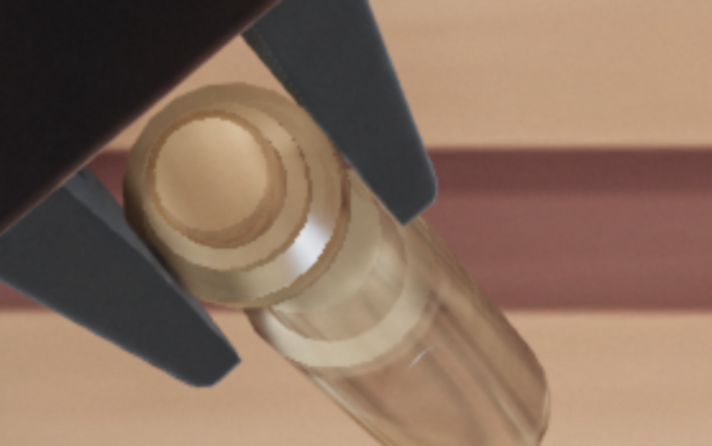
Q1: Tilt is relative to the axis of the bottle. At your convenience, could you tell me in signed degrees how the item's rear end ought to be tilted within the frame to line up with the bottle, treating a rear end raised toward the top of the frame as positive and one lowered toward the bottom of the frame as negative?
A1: +9°
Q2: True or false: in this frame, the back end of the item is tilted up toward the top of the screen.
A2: False
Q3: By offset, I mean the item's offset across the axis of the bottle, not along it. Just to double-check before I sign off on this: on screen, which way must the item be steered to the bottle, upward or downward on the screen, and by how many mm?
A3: Downward, 1.9 mm
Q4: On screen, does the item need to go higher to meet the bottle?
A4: No
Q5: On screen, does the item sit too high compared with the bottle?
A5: Yes
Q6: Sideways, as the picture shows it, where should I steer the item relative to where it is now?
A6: Further right
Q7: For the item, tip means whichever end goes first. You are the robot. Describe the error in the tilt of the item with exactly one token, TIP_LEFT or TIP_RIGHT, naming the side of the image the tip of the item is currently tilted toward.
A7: TIP_LEFT
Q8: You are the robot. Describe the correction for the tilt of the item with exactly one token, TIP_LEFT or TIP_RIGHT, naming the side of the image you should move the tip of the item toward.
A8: TIP_RIGHT
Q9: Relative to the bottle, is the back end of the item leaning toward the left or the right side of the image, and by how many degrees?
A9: Toward the right side, 7 degrees
